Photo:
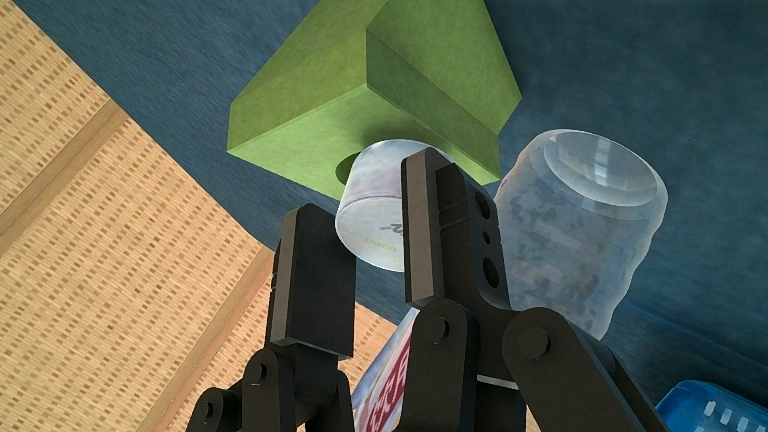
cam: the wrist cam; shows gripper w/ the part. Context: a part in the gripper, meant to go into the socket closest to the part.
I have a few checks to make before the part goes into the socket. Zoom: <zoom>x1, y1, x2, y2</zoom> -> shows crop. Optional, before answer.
<zoom>280, 10, 570, 300</zoom>
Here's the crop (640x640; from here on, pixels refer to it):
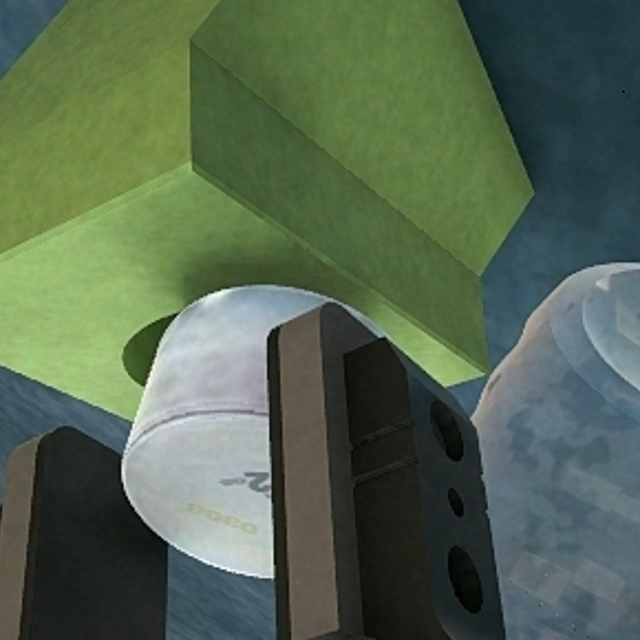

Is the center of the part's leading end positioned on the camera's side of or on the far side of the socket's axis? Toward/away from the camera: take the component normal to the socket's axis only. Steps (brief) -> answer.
Leading end at (285, 374), socket at (243, 359)
Gap along the axis ≈ 8.7 mm
Pushed straight in, it lands at (282, 313)
Its miss has a component of 44.6 px towards the camera
Scale that way ≈ 3.28 px/mm
Offset = 44.6 / 3.28 = 13.6 mm
So: Camera's side

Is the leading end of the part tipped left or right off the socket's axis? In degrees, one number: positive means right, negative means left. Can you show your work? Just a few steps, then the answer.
Leading end at (285, 374)
20 mm back along its center line: (256, 496)
If it were straight, that would be at (291, 521)
The difference has a component of 34.5 px left
At about 8.26 px/mm, that's 34.5 / 8.26 = 4.2 mm
Its rear end leans asin(4.2 / 20) = 12° that way, so its leading end points right
So: 12

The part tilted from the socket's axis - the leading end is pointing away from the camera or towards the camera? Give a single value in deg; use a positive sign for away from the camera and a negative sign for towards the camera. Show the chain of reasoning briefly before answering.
If it were straight, the part would be seen about 65° from end-on
It's seen about 48° from end-on
Its rear end leans 65 - 48 = 17° towards the camera, so its leading end points away from the camera
So: 17
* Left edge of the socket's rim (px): (122, 364)
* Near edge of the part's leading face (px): (292, 281)
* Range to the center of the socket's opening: 17.2 cm
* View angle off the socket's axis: 64 degrees
